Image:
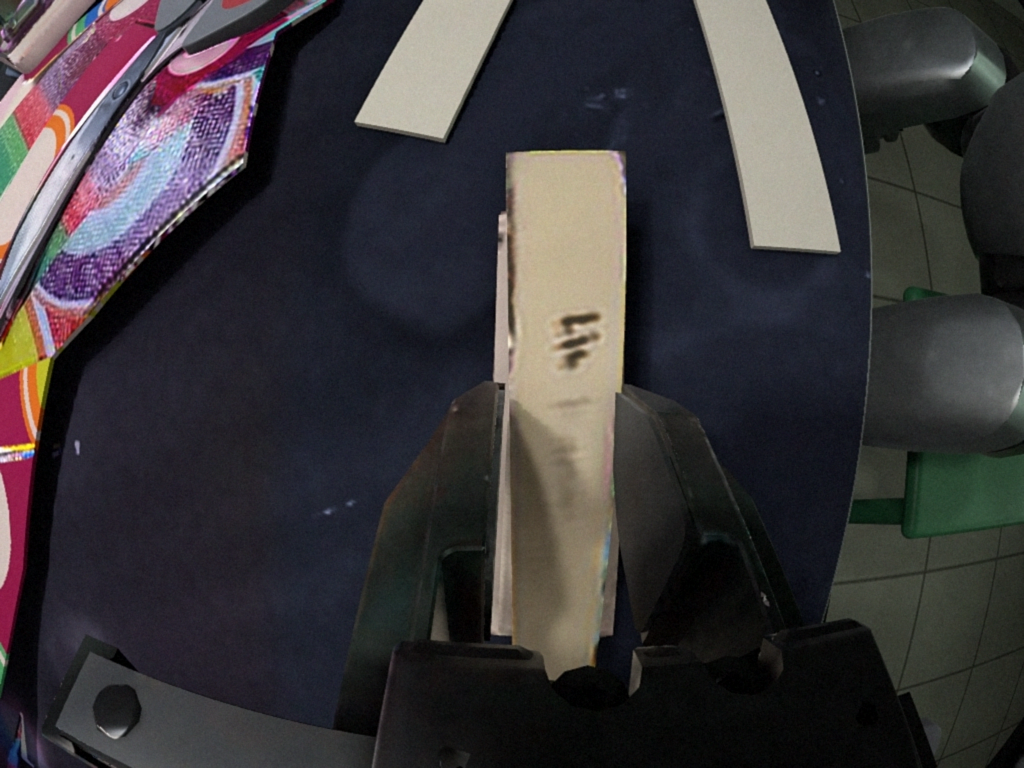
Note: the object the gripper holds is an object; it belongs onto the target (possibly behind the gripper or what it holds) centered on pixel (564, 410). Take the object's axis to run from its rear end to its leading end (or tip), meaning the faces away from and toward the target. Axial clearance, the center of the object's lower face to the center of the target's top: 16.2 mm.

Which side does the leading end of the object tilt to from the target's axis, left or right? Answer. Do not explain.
Left

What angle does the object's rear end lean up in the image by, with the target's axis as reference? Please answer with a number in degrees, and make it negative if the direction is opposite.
1

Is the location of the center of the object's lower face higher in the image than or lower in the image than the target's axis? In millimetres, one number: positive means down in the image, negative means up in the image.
1.2

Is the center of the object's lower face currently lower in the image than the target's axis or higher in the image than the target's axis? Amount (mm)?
Lower, 1.2 mm
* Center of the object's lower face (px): (561, 412)
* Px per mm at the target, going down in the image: 4.2
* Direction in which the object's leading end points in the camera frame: [-0.01, 0.11, 0.99]
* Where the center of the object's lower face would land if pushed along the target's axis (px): (557, 415)
